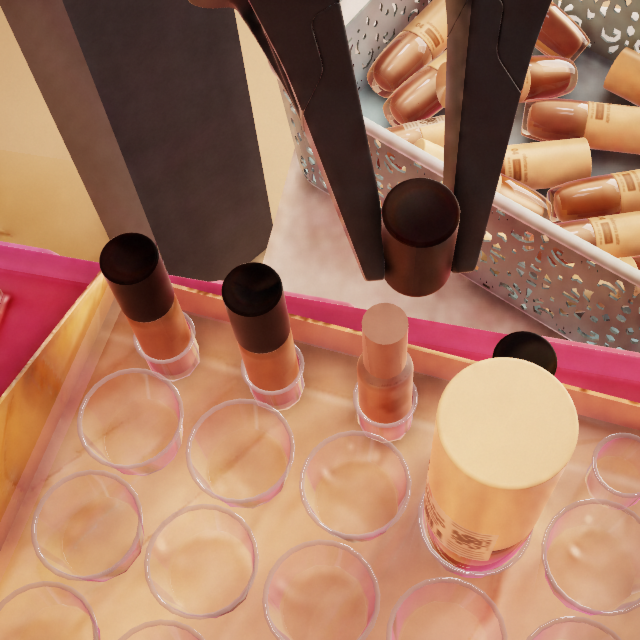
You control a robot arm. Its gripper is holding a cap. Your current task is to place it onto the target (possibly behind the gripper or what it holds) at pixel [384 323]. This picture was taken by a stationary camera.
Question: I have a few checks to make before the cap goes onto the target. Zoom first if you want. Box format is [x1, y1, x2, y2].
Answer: [300, 140, 540, 380]
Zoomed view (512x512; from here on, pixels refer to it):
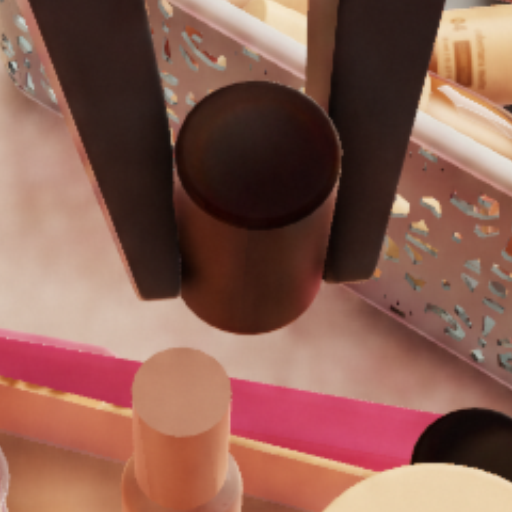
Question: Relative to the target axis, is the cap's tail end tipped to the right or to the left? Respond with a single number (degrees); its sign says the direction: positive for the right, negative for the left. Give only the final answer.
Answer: 1
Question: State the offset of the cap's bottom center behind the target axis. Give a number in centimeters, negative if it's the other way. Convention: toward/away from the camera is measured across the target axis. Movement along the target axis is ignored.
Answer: -0.04
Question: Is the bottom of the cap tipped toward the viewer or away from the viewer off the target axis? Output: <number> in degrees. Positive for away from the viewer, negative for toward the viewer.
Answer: 5
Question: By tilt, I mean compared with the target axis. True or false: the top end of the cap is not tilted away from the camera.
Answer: True
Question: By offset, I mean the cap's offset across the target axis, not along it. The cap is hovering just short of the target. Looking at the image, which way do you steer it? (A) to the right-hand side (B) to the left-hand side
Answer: B
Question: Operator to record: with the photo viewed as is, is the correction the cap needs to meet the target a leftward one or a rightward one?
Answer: Leftward
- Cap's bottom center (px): (247, 268)
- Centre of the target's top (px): (181, 391)
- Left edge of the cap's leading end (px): (171, 265)
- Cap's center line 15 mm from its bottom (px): (255, 199)
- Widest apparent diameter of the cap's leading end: 150 px
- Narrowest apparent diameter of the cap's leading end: 135 px
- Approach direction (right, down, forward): [0.05, 0.44, 0.90]
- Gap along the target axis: 2.88 cm
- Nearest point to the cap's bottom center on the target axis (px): (182, 262)
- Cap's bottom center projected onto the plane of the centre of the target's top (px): (238, 397)
